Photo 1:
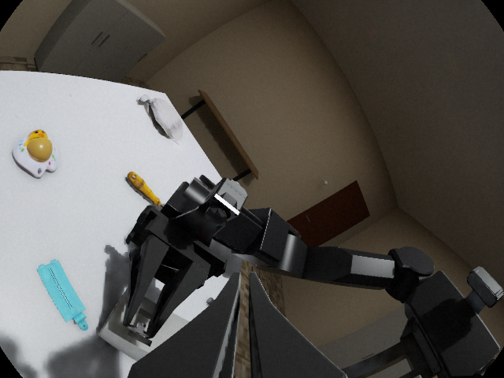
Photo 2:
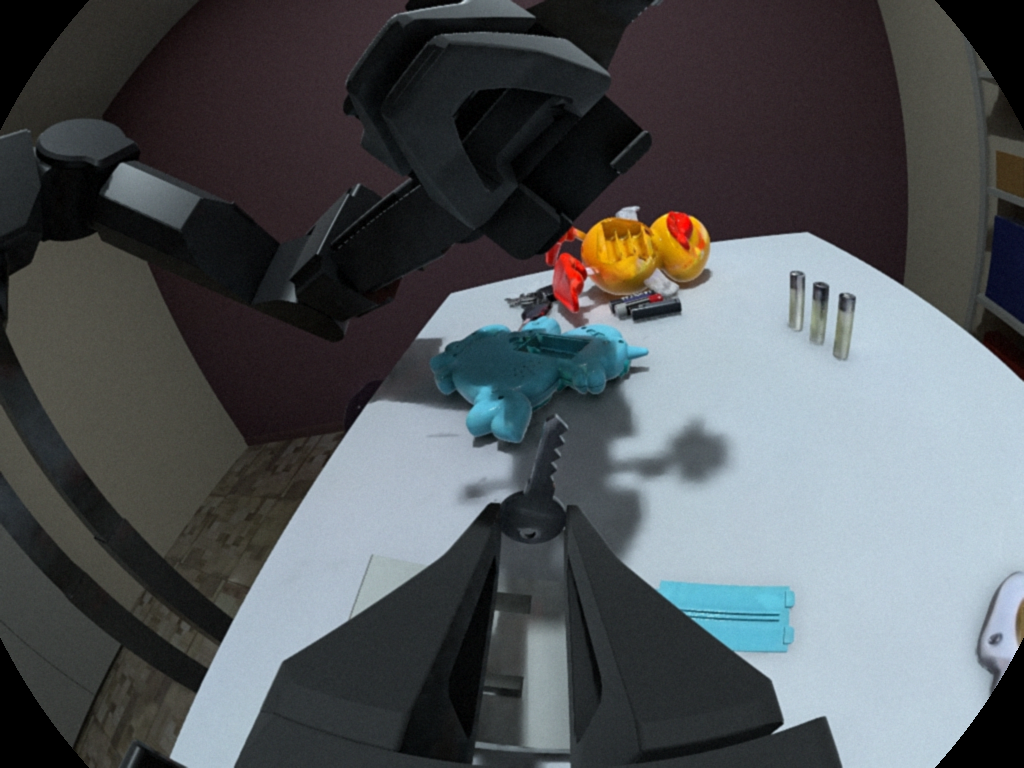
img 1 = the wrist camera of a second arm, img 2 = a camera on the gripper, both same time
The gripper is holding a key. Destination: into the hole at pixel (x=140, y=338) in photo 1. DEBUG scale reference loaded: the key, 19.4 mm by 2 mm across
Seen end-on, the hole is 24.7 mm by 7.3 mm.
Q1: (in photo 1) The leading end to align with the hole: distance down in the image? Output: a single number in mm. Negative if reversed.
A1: -8.4

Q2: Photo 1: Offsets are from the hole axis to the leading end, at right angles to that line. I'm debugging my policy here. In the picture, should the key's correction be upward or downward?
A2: Upward

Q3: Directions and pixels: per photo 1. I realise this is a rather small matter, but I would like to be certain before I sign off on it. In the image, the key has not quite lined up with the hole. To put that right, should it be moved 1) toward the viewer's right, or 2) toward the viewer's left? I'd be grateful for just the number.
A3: 1

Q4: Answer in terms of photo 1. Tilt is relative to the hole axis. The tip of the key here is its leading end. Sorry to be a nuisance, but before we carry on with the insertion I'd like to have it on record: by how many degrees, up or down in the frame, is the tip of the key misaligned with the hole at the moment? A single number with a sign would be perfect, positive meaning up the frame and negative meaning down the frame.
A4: +14°

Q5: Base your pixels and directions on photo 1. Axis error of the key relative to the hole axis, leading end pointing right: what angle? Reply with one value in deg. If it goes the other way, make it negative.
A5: 5

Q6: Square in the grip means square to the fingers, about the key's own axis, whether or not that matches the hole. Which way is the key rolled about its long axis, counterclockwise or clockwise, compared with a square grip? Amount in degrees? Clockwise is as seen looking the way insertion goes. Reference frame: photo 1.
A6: Counterclockwise, 1 deg

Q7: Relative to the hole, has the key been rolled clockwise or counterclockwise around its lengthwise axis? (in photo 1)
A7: Counterclockwise

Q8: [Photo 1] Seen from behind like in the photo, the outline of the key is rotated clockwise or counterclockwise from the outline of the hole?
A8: counterclockwise
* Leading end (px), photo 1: [137, 332]
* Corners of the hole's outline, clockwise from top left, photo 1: [130, 329], [152, 341], [150, 346], [127, 334]
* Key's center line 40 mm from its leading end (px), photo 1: [142, 325]
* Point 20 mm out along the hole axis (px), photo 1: [145, 332]
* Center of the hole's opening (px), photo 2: [494, 600]
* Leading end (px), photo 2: [525, 541]
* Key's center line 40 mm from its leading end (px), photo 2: [555, 423]
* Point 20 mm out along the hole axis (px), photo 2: [495, 576]
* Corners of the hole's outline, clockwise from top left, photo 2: [461, 586], [531, 595], [530, 614], [457, 605]
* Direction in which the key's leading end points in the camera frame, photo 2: [-0.16, 0.91, 0.37]
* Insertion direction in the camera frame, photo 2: [-0.04, 0.81, 0.58]
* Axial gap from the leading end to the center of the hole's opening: 29.1 mm
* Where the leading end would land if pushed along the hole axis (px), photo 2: [519, 582]
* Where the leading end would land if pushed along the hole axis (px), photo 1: [130, 340]

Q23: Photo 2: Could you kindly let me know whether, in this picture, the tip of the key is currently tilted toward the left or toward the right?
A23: The tip is tilted toward the left.

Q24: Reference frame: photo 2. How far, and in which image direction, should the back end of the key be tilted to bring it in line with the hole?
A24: 6° to the left

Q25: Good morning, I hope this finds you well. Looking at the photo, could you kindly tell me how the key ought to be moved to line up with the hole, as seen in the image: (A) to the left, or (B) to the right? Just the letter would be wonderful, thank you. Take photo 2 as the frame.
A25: A
